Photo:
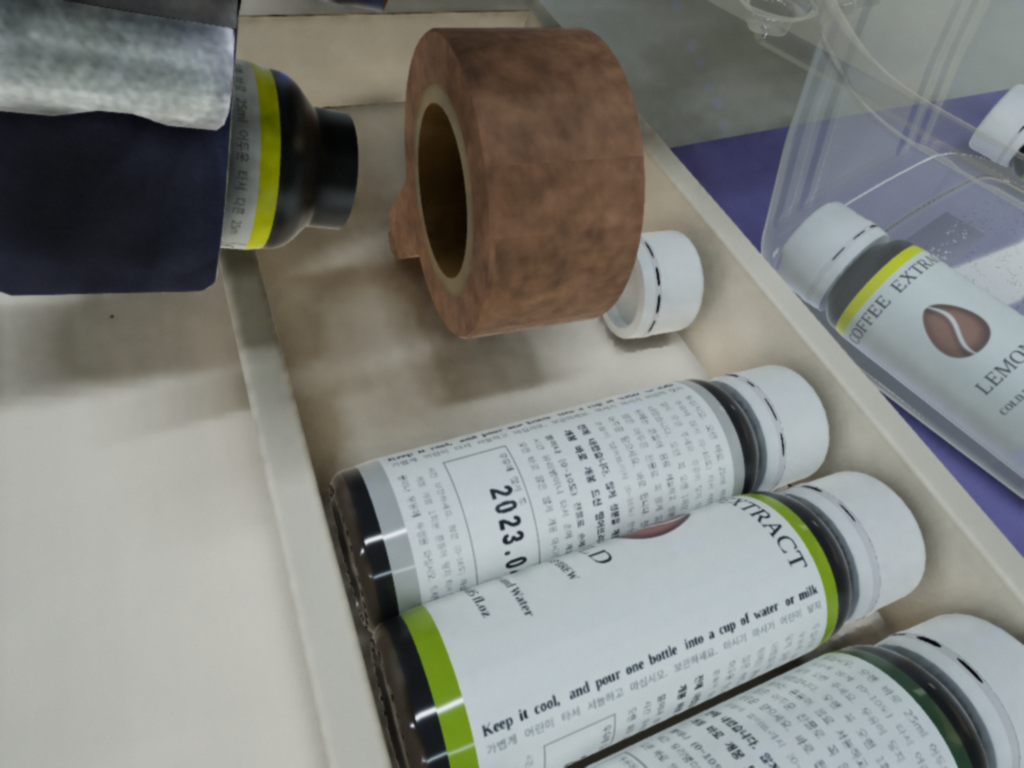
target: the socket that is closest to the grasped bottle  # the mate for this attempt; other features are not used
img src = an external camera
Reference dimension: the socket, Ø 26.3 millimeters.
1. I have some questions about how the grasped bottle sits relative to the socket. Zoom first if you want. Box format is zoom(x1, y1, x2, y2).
zoom(150, 0, 570, 420)
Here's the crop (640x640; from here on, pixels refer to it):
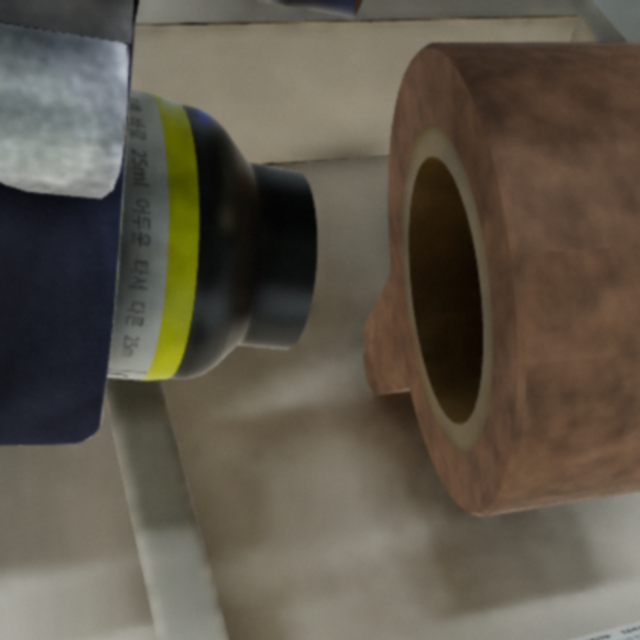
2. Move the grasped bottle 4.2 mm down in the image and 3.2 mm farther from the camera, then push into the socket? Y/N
No. Tilt the grasped bottle's tail end 11 degrees down in the image and 10 degrees farther from the camera, pivoting on its leading end. Then make that move, and slide it straight in.
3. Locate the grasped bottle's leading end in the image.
(289, 262)
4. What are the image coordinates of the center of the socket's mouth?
(442, 295)
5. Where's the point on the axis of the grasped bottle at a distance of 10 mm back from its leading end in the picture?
(177, 246)
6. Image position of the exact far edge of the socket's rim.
(411, 295)
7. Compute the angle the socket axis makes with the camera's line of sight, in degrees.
75 degrees
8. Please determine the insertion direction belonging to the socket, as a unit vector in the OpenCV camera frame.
[0.93, -0.17, 0.32]
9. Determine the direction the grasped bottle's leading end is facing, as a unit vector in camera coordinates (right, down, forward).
[0.85, -0.02, 0.52]
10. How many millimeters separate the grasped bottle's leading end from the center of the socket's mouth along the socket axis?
15.2 mm
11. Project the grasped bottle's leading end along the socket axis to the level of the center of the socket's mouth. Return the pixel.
(446, 250)
